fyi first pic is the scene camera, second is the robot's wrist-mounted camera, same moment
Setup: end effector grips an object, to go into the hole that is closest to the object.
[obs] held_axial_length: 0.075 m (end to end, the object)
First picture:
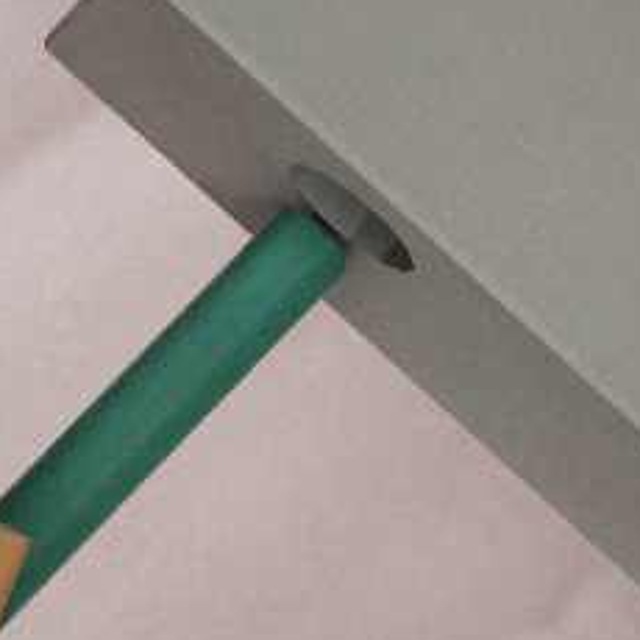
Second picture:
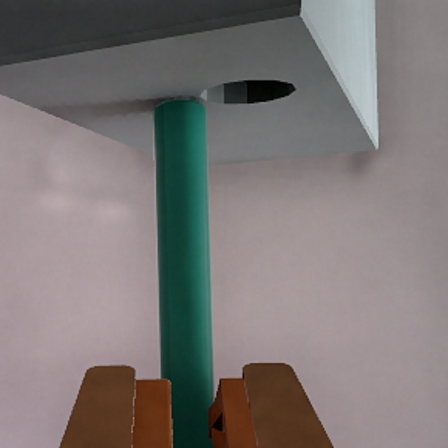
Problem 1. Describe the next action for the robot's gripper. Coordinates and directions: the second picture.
Tilt the object's back end 3.5° further from the camera, pivoting on its leading end. Shift the object 6.3 mm to the right and 1.9 mm nearer to the camera. Then guide it straight in.
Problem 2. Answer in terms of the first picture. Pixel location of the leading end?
[317, 235]
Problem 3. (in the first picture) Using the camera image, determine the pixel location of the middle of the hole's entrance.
[351, 218]
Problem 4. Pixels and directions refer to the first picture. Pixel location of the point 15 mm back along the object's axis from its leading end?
[129, 429]
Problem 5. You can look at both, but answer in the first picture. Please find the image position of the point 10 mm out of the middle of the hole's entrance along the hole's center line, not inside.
[230, 359]
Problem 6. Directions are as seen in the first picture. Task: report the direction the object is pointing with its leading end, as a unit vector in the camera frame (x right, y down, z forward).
[0.68, -0.70, 0.22]
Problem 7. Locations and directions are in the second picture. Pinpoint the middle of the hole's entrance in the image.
[247, 92]
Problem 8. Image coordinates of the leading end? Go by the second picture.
[179, 106]
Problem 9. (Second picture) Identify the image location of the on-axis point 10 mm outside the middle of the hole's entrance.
[251, 203]
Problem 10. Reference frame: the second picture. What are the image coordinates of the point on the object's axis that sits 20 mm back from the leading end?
[185, 319]
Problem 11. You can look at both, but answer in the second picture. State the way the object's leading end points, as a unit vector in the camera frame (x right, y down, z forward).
[-0.03, -1.00, 0.03]
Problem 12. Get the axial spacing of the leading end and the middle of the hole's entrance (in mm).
0.4
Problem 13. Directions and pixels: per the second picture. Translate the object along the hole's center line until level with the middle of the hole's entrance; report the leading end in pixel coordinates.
[179, 101]
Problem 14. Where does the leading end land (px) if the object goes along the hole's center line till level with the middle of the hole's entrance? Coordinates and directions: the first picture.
[321, 230]
